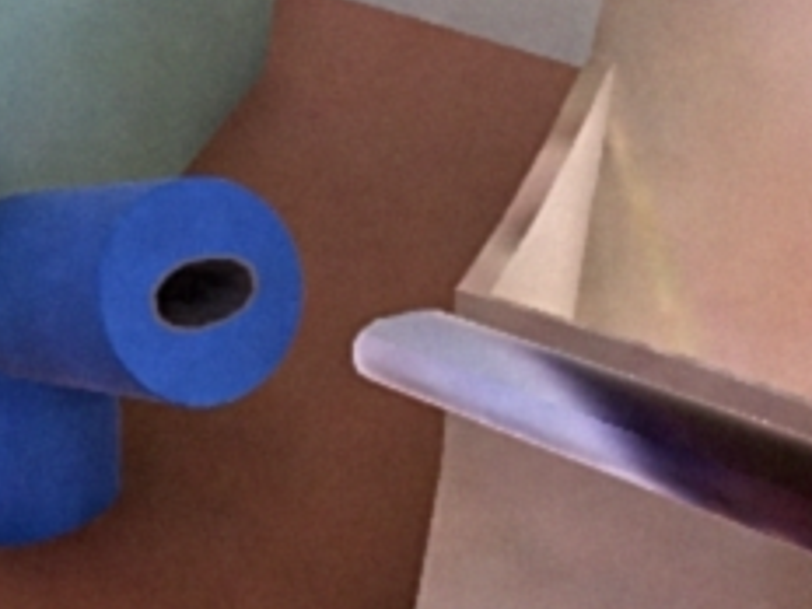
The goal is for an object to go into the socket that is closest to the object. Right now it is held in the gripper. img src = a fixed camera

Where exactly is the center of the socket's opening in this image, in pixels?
x=205, y=292

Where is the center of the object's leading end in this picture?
x=385, y=337

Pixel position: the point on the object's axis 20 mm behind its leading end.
x=603, y=412

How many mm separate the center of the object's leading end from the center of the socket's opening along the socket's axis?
33.4 mm

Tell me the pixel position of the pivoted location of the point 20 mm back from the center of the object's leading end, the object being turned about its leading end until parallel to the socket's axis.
x=569, y=352

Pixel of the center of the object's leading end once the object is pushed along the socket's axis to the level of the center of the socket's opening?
x=171, y=321

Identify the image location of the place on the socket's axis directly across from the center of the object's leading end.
x=424, y=302

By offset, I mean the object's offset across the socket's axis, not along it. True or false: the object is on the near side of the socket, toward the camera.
True

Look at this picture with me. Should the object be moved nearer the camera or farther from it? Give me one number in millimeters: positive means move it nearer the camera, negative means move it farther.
-3.1 mm

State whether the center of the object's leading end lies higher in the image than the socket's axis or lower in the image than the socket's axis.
Lower

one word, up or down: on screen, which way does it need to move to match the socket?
up

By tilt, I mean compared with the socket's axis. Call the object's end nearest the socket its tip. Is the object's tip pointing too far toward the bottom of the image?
No

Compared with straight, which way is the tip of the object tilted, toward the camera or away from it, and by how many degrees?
Toward the camera, 11°
